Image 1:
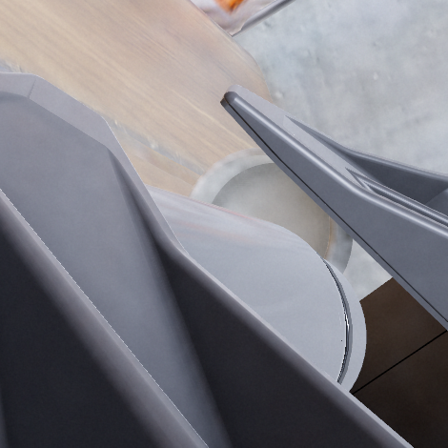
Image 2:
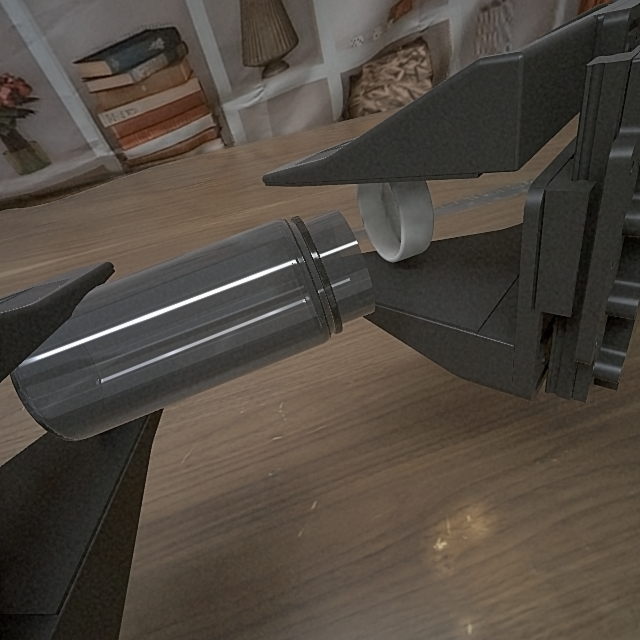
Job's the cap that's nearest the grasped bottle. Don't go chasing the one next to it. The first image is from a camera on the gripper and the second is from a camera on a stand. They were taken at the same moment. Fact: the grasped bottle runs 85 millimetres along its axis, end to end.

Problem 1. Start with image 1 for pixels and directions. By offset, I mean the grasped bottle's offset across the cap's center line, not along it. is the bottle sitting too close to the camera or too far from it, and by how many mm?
too close to the camera, 18.1 mm
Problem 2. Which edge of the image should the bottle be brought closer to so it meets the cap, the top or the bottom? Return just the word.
top
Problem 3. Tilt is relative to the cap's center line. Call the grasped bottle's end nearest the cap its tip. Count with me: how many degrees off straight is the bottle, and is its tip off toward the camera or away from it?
5.6 degrees, toward the camera.
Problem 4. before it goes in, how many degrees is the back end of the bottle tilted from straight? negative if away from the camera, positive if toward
-5.6°
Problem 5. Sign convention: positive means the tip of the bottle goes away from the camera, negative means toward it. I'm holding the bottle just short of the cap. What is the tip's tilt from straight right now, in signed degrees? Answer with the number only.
-5.6
